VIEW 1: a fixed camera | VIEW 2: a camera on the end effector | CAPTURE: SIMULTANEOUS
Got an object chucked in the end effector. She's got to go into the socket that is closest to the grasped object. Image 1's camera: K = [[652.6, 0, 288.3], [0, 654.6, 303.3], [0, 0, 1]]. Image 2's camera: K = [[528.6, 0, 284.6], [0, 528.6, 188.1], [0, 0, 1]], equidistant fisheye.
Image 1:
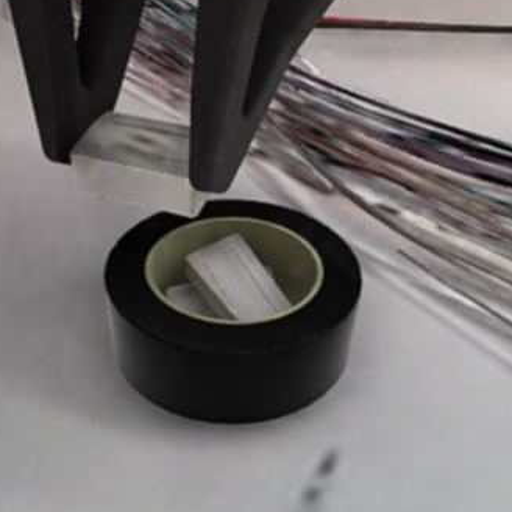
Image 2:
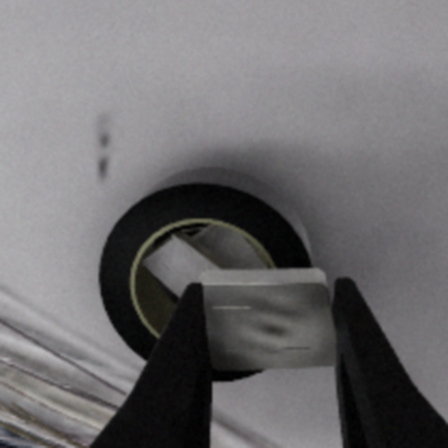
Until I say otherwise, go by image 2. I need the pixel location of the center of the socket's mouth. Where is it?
(204, 292)

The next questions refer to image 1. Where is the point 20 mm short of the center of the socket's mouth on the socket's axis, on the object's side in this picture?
(237, 185)

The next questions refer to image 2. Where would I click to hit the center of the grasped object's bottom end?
(271, 310)

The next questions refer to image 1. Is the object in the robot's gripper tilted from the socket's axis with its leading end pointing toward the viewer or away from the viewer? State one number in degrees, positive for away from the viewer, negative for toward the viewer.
0

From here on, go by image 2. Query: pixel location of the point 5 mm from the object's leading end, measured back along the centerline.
(271, 320)

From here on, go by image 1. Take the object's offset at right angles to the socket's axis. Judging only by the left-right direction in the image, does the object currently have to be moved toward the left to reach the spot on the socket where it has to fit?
No

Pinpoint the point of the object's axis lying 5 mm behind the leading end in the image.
(146, 157)

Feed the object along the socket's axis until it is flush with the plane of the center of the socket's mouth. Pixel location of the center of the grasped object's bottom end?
(154, 257)

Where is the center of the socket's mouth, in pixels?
(235, 264)

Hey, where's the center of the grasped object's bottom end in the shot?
(148, 180)

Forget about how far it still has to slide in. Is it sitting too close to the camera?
No

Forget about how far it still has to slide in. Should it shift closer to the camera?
Yes

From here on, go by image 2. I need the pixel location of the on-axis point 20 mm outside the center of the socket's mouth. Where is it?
(192, 328)

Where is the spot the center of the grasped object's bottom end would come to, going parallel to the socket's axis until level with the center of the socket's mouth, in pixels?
(272, 275)

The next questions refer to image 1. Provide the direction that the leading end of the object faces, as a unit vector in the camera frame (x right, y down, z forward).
[-0.06, 0.76, 0.64]
